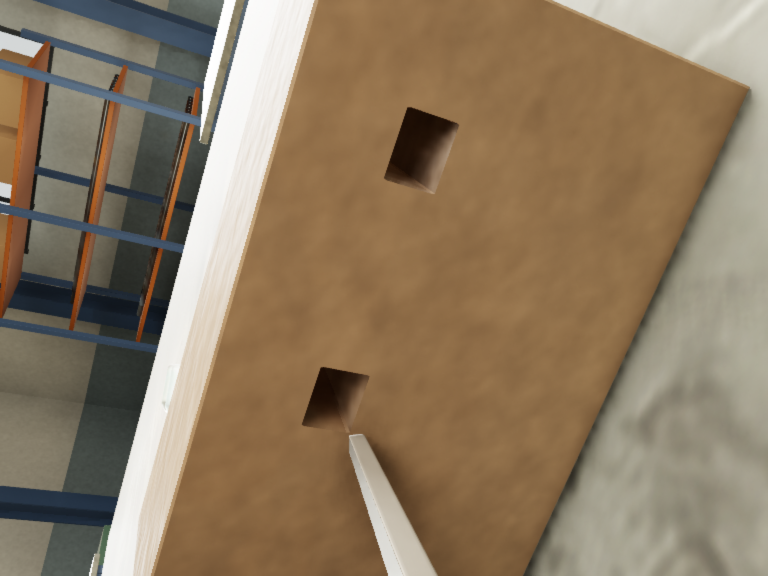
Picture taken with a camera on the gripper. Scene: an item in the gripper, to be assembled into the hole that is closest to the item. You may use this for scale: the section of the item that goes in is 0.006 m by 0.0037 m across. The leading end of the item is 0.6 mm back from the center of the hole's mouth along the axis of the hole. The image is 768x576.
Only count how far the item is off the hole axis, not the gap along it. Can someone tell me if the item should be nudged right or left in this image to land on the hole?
It should be nudged left.
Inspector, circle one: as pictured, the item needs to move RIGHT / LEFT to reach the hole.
Left
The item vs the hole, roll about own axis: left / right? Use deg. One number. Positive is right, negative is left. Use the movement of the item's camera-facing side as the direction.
-17
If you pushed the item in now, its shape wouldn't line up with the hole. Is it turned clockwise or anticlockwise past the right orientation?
It's turned anticlockwise past it.
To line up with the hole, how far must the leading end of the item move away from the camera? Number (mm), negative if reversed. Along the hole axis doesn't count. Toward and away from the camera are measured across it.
-7.7
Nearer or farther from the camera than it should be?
farther
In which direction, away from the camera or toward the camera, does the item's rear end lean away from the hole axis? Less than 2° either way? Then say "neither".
neither
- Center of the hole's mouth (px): (335, 400)
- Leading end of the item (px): (355, 440)
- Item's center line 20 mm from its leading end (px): (389, 524)
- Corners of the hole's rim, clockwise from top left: (321, 366), (370, 375), (349, 433), (301, 425)
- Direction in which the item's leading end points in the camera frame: [-0.26, -0.34, 0.90]
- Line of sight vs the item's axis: 35°
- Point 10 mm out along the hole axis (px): (349, 436)
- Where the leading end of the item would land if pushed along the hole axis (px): (354, 438)
